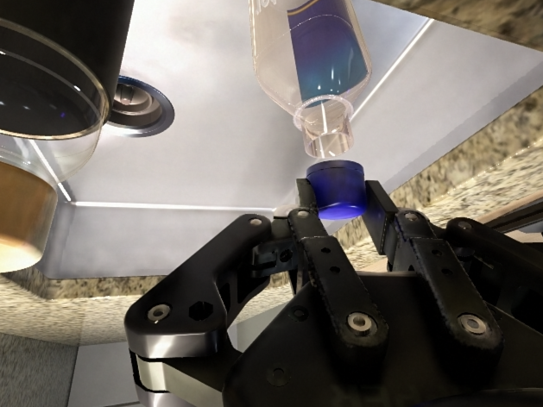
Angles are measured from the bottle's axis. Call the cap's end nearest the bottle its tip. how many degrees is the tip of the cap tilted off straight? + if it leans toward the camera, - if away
+5.1°

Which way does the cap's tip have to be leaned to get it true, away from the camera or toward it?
Away

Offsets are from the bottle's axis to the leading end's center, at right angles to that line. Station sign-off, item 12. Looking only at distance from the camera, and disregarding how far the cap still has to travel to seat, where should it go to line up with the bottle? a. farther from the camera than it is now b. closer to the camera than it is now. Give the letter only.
b

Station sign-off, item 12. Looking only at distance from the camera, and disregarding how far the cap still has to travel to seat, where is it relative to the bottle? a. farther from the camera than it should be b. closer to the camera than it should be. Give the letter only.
a

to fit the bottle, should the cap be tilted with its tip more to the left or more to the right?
left

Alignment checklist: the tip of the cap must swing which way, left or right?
left
